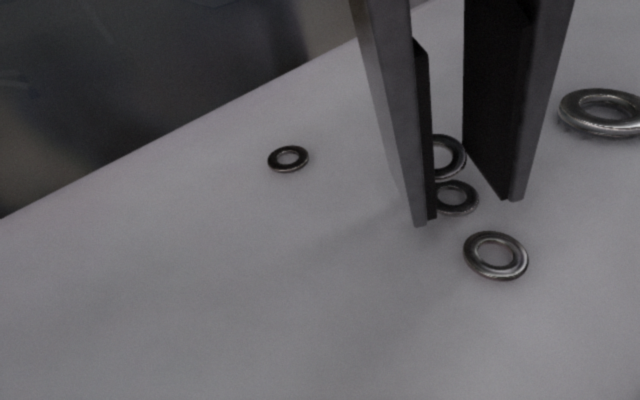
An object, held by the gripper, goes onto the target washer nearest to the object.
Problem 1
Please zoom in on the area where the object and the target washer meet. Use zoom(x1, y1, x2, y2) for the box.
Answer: zoom(360, 100, 530, 270)
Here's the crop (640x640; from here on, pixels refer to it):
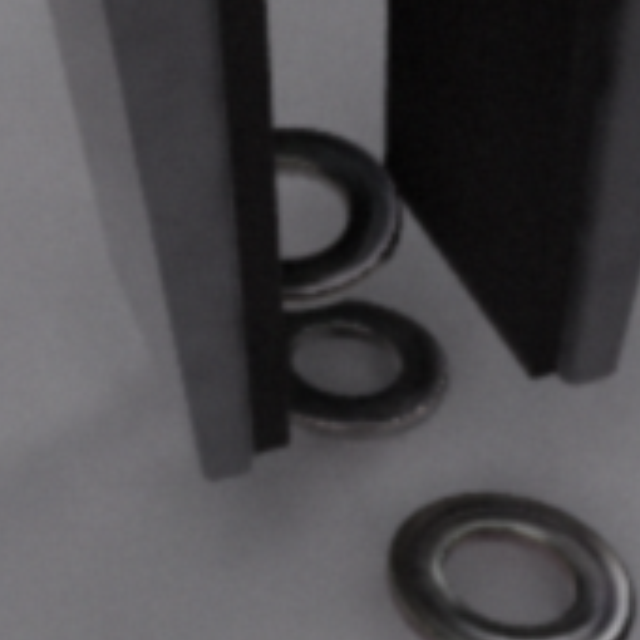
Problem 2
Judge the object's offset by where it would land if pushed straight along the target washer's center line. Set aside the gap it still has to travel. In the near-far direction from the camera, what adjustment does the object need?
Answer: Move it farther from the camera.
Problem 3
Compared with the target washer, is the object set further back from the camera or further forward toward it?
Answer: Further forward
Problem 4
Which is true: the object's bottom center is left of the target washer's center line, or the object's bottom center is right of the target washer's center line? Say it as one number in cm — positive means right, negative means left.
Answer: -0.73
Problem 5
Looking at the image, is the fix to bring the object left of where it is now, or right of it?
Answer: The fix is to bring it right.
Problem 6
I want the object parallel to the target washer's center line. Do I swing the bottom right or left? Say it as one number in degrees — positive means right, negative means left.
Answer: 0
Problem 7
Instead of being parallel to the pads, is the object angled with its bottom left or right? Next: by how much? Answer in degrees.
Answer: Unclear from this view: somewhere between 8° left and 32° right. A closer look or another angle would help.
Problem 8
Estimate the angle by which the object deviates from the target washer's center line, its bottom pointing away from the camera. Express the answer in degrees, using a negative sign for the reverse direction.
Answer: 18
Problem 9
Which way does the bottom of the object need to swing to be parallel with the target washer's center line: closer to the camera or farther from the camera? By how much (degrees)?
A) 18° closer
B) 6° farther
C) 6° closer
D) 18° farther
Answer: A
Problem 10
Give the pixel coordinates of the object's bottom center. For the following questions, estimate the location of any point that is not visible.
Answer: [287, 221]
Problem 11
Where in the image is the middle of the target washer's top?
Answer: [346, 358]
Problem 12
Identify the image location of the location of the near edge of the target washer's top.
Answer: [337, 426]
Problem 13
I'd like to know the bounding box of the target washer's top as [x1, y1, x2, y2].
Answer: [246, 296, 449, 427]
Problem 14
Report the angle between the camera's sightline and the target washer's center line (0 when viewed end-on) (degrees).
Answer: 48
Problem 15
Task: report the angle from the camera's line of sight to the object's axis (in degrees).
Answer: 36
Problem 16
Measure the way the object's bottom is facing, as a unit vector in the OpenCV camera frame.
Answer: [0.22, 0.49, 0.85]
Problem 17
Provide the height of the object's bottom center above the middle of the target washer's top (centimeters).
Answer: 1.85
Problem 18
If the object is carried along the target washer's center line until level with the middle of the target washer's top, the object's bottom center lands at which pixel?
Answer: [269, 366]
